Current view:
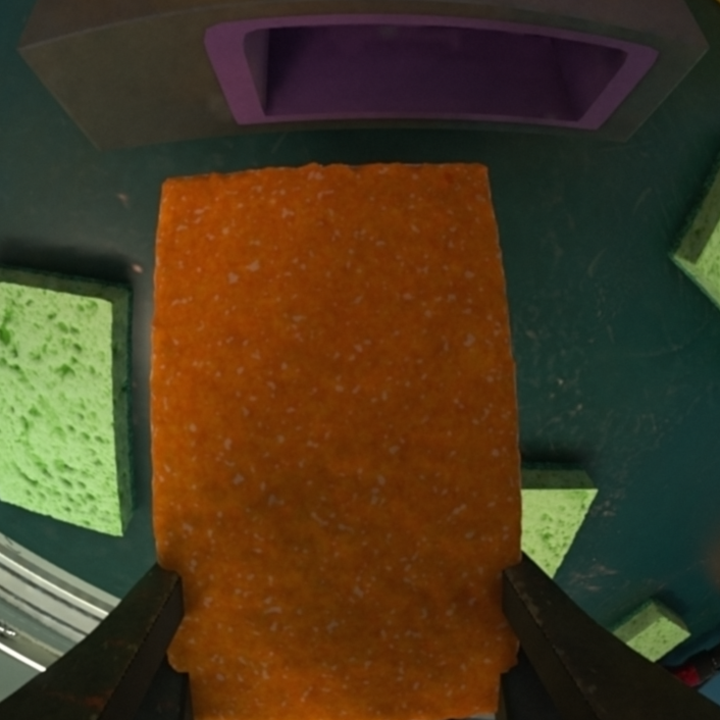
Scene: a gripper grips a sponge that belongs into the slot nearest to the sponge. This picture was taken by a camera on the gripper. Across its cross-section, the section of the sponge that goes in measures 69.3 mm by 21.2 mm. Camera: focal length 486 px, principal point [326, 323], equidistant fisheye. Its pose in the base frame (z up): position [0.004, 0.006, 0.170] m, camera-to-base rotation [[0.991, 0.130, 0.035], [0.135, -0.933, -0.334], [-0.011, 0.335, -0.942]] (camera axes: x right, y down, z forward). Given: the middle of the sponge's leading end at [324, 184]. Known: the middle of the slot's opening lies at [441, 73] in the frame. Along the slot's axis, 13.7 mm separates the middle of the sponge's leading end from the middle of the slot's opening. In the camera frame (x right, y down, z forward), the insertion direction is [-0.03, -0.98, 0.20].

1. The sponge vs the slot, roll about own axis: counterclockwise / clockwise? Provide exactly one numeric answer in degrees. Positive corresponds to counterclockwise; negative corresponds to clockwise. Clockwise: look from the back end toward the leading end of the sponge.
0

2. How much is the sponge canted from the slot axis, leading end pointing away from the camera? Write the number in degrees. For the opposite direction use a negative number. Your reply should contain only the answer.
0

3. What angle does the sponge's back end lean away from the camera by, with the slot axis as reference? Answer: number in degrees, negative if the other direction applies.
0

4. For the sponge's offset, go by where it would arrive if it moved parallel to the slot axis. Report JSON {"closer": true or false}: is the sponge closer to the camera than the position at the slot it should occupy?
{"closer": false}
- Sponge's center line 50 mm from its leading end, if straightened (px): [331, 416]
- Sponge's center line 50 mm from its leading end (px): [333, 415]
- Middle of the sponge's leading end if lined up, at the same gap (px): [451, 128]
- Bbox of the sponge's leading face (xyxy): [161, 159, 485, 213]

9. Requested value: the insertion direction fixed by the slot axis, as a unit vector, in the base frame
[-0.15, 0.84, -0.52]
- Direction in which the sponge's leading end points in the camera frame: [-0.04, -0.98, 0.21]
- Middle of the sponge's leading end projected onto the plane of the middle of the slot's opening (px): [322, 133]

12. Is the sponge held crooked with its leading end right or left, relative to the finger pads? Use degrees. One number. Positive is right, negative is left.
0

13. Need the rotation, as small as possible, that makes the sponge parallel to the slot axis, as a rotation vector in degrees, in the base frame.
[0, 0, 0]

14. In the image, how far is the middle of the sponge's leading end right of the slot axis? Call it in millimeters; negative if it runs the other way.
-26.7

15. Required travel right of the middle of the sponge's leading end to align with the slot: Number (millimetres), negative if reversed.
26.7
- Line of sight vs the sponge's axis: 62 degrees

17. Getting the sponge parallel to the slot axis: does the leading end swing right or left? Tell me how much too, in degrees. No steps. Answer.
0 degrees
